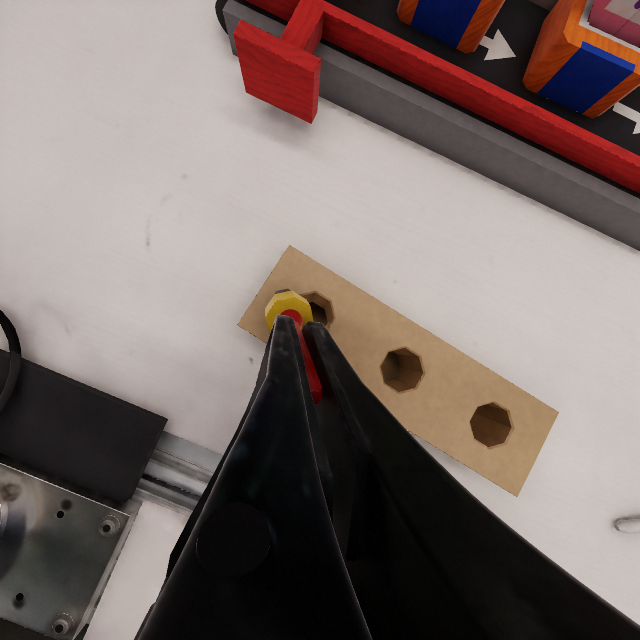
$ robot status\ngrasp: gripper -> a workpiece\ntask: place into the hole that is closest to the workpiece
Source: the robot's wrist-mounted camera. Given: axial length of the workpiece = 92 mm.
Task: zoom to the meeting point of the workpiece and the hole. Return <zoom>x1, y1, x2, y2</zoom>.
<zoom>180, 220, 360, 400</zoom>
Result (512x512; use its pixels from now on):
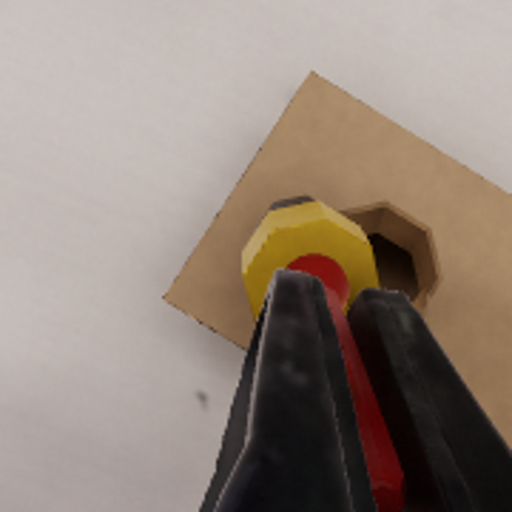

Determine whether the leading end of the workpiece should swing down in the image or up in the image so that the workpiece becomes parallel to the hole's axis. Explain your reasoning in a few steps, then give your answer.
Leading end at [298, 237]
50 mm back along its center line: [327, 332]
If it were straight, that would be at [278, 185]
The difference has a component of 142.6 px down in the image
At about 7.32 px/mm, that's 142.6 / 7.32 = 19.5 mm
Its top leans asin(19.5 / 50) = 23° that way, so its leading end points up in the image
=> down

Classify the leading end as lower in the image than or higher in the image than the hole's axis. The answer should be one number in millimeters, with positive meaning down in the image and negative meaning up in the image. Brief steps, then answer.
Leading end at [298, 237], hole at [375, 267]
Gap along the axis ≈ 6.5 mm
Pushed straight in, it lands at [300, 241]
Its miss has a component of 25.6 px up in the image
Scale that way ≈ 4.88 px/mm
Offset = 25.6 / 4.88 = 5.2 mm
=> -5.2

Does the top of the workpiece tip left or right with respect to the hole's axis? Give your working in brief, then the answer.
Leading end at [298, 237]
50 mm back along its center line: [327, 332]
If it were straight, that would be at [278, 185]
The difference has a component of 48.3 px right
At about 7.4 px/mm, that's 48.3 / 7.4 = 6.5 mm
Its top leans asin(6.5 / 50) = 7° that way, so its leading end points left
=> right
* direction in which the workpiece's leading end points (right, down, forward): [-0.19, -0.32, 0.93]
